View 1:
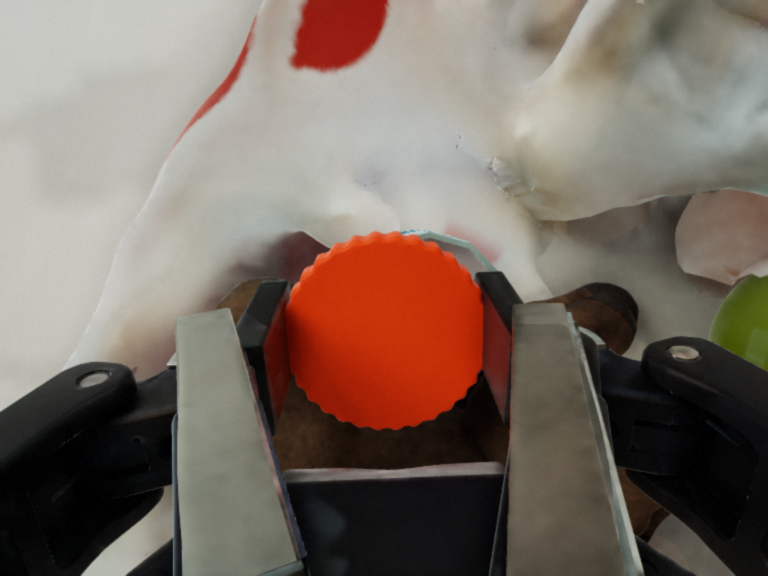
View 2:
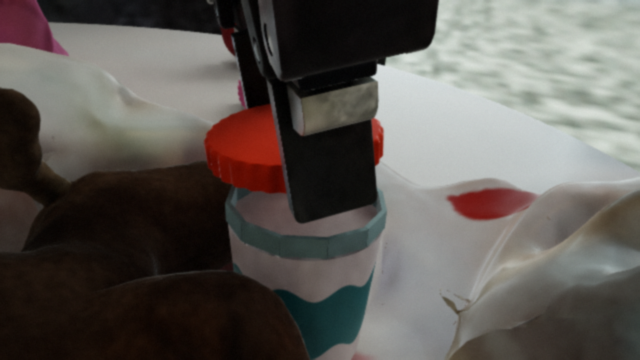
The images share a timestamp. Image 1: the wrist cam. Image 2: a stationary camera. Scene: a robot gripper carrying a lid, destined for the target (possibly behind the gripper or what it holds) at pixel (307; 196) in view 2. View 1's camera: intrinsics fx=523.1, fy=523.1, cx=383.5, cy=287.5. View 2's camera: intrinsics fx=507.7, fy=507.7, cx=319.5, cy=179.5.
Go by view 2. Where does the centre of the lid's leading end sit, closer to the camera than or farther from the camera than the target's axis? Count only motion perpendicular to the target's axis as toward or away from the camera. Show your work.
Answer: View 2: leading end at (295, 152), target at (307, 196)
View 1: leading end at (385, 328), target at (427, 316)
Let g be the gap along the axis, d the offset away from view 2's camera, and s the offset to the right in view 2
s ≈ -3.8 mm
In view 2 it looks 12.8 mm out along the axis: 0.89 g + 0.46 d + 0.01 s = 12.8
In view 1 it looks -11.3 mm across the axis (right is positive): -0.82 d + 0.58 s = -11.3
Solving: g = 8.7 mm, d = 11.1 mm
Answer: Farther
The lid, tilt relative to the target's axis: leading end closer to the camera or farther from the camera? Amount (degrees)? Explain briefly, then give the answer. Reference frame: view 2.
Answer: Leading end at (295, 152)
10 mm back along its center line: (293, 121)
If it were straight, that would be at (296, 121)
The difference has a component of 0.3 px closer to the camera
At about 1.15 px/mm, that's 0.3 / 1.15 = 0.3 mm
Its tail end leans asin(0.3 / 10) = 2° that way, so its leading end points farther from the camera
Answer: 2° farther
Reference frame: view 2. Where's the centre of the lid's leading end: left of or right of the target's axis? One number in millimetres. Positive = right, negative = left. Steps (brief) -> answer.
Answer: Leading end at (295, 152), target at (307, 196)
Gap along the axis ≈ 8.7 mm
Pushed straight on, it lands at (294, 179)
Its miss has a component of 13.0 px left
Scale that way ≈ 3.39 px/mm
Offset = 13.0 / 3.39 = 3.8 mm
Answer: -3.8
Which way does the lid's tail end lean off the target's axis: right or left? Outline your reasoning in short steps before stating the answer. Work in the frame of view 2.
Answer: Leading end at (295, 152)
10 mm back along its center line: (293, 121)
If it were straight, that would be at (296, 121)
The difference has a component of 3.3 px left
At about 3.47 px/mm, that's 3.3 / 3.47 = 1.0 mm
Its tail end leans asin(1.0 / 10) = 6° that way, so its leading end points right
Answer: Left
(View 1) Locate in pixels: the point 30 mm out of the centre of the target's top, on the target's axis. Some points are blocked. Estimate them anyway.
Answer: (440, 351)
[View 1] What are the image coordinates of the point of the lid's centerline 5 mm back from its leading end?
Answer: (386, 336)
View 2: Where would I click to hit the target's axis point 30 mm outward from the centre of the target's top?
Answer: (311, 94)
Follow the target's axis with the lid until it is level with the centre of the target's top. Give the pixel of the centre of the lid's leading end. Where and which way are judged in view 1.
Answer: (385, 319)
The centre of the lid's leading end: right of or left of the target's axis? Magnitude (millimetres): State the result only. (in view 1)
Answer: 11.6 mm left
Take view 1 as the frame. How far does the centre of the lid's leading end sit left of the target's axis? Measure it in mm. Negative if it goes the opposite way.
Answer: 11.6
